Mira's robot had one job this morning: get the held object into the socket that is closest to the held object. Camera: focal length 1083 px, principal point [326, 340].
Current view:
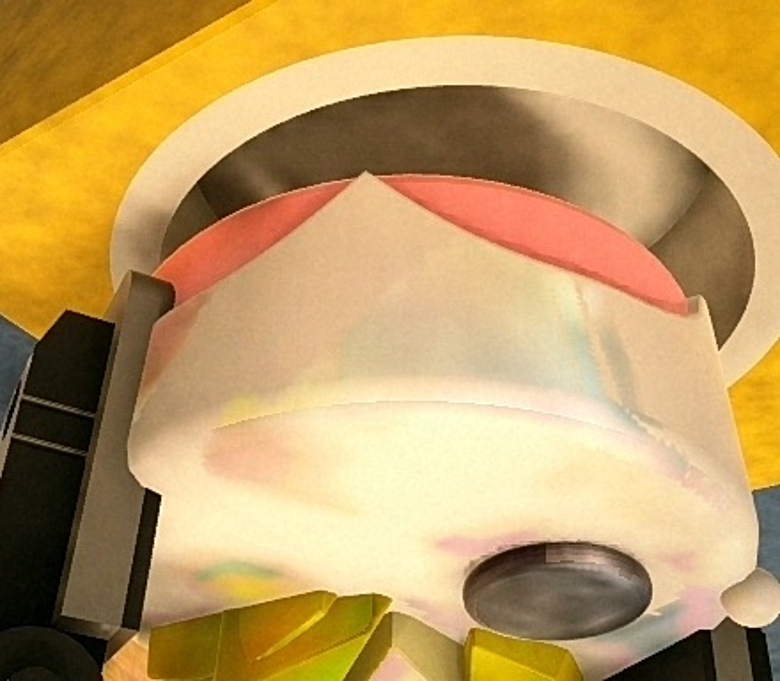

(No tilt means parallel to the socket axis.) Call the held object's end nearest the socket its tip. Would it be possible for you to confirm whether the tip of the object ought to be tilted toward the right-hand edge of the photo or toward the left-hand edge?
It ought to be tilted toward the right-hand edge.
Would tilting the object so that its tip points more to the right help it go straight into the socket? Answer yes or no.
yes
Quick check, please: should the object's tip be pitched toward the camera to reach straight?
Yes
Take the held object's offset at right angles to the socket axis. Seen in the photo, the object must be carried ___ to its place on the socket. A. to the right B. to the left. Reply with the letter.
A
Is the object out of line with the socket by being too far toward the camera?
No
